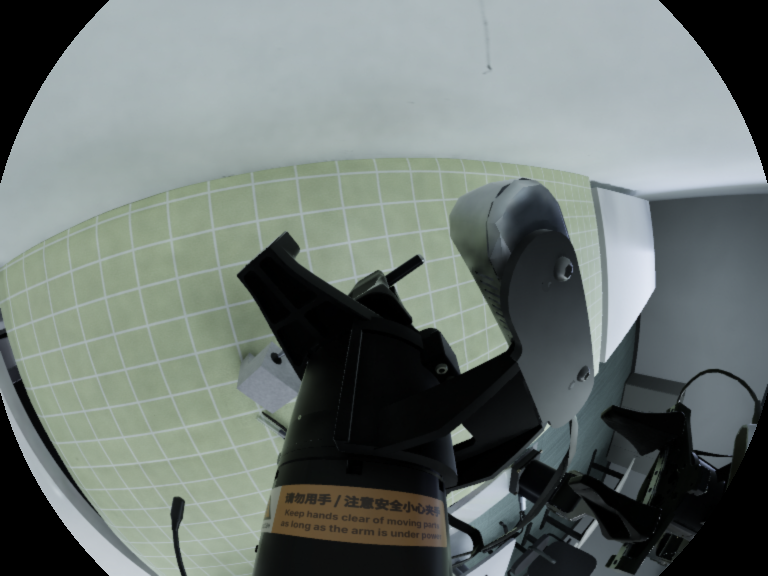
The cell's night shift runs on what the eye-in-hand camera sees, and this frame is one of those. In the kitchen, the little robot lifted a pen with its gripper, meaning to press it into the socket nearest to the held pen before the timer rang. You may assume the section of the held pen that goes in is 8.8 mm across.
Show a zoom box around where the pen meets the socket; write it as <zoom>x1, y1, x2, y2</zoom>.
<zoom>220, 320, 320, 420</zoom>
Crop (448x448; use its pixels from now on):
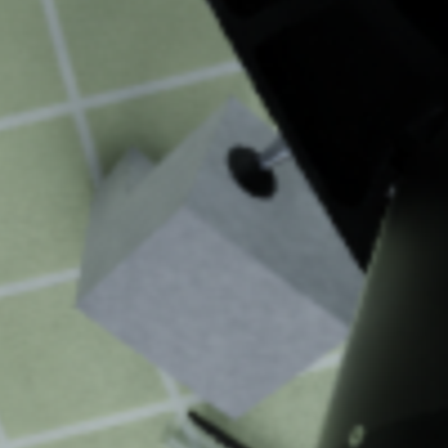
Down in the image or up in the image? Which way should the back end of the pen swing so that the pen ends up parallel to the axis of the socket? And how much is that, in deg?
Hard to tell from this view: probably between 30 degrees up and 1 degree up. A closer look or another angle would help.
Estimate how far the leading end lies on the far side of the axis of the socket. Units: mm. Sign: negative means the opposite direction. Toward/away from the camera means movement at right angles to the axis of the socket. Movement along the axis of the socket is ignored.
0
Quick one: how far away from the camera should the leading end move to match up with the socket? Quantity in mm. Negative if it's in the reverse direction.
0
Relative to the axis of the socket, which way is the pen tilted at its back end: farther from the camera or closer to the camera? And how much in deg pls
Can't tell exactly from this view: probably between 10 degrees closer and 19 degrees farther. A closer look or another angle would help.
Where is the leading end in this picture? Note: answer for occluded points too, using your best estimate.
[263, 162]
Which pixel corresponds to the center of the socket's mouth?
[252, 172]
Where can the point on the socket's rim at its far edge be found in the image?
[264, 161]
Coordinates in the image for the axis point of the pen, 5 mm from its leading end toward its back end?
[282, 149]
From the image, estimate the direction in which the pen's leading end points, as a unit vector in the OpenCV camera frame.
[-0.82, 0.56, 0.07]
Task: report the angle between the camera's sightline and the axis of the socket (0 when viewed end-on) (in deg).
52 degrees
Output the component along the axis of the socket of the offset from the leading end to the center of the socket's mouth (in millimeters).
4 mm
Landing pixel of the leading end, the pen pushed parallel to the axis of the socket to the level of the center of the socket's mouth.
[251, 173]
